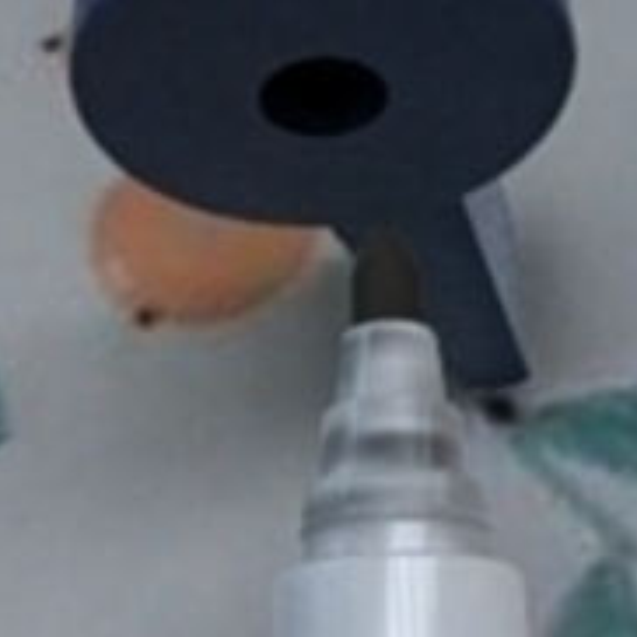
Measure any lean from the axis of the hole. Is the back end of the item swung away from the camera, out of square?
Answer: Yes
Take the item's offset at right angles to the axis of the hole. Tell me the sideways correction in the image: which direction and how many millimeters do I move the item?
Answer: Left, 4.1 mm
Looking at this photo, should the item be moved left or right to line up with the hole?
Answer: It should be moved left.
